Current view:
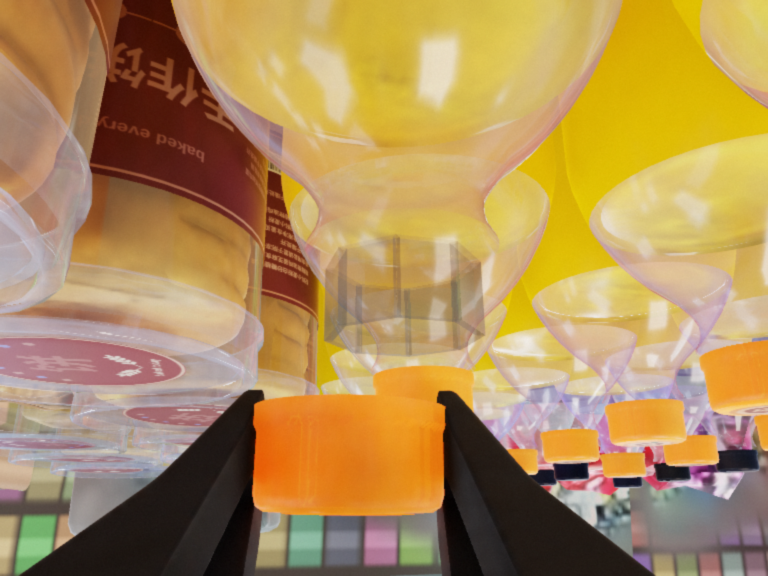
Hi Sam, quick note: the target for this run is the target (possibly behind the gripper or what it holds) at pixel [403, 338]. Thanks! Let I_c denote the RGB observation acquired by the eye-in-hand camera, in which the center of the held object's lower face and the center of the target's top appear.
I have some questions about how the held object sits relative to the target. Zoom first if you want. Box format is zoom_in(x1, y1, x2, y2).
zoom_in(110, 146, 540, 576)
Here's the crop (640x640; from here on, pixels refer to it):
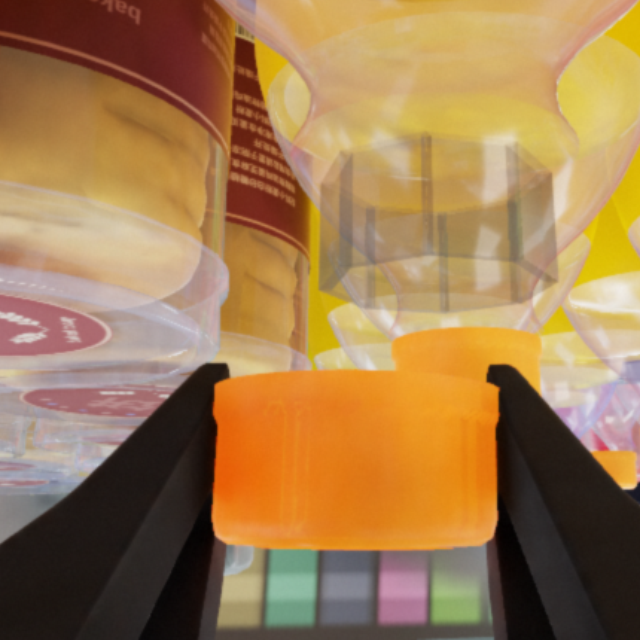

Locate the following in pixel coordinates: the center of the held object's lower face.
[358, 391]

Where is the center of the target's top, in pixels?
[437, 286]

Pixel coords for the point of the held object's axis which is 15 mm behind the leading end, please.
[355, 533]

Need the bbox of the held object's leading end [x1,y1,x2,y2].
[214, 369, 500, 407]

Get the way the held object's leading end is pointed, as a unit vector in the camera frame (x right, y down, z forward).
[0.01, -0.95, 0.31]

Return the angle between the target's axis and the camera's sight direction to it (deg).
75 degrees

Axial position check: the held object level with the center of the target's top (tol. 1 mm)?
no

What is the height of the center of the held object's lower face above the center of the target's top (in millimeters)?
10.5 mm

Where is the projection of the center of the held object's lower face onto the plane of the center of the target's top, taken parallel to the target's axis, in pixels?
[358, 299]

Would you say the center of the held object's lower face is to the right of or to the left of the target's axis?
left

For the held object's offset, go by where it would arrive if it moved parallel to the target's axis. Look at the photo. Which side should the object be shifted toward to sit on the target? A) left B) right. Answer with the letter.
B

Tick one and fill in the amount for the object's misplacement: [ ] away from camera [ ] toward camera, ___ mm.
Away from camera, 5.7 mm

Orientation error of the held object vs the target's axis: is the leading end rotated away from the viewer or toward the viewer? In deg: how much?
toward, 1 degree
